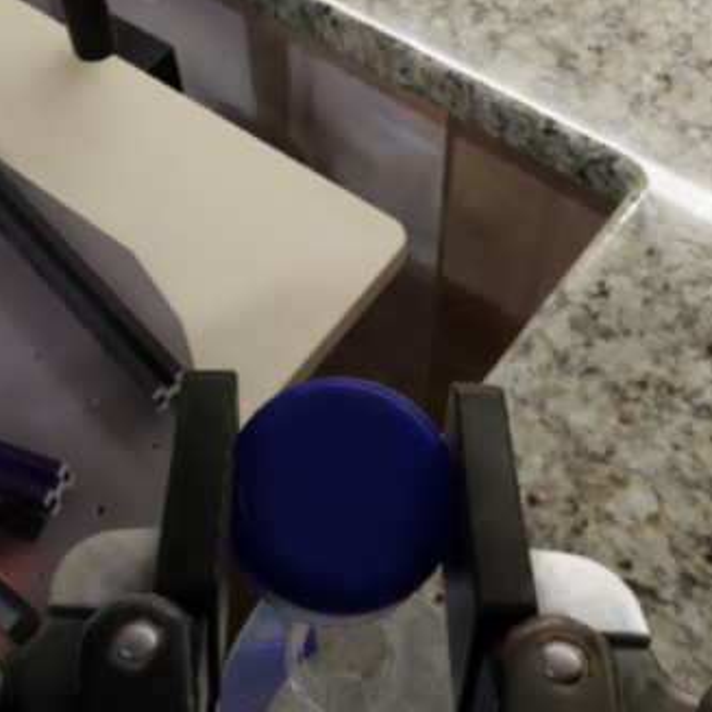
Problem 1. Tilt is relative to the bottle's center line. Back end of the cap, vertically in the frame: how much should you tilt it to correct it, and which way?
9°, up

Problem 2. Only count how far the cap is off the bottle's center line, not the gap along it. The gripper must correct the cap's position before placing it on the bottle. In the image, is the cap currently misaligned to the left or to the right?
To the right

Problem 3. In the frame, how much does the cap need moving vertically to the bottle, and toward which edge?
12.1 mm, toward the top edge

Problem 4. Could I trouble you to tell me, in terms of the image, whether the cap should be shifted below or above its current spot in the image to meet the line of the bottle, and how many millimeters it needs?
Above, 12.1 mm

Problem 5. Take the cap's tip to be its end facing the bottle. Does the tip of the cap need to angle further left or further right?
Further right
